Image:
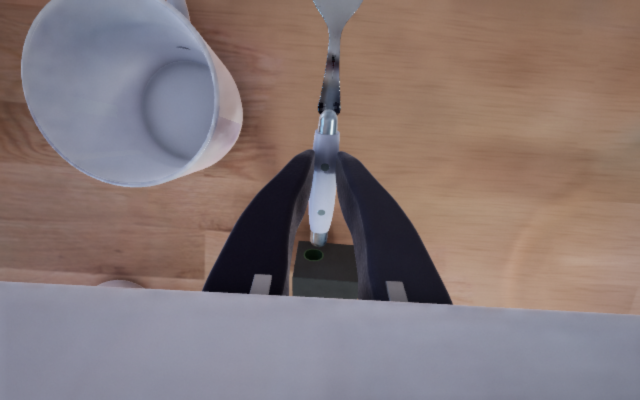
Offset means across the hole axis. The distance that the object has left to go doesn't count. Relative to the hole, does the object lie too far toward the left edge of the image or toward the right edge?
It lies too far toward the right edge.

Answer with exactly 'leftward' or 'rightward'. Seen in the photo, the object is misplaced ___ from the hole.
rightward
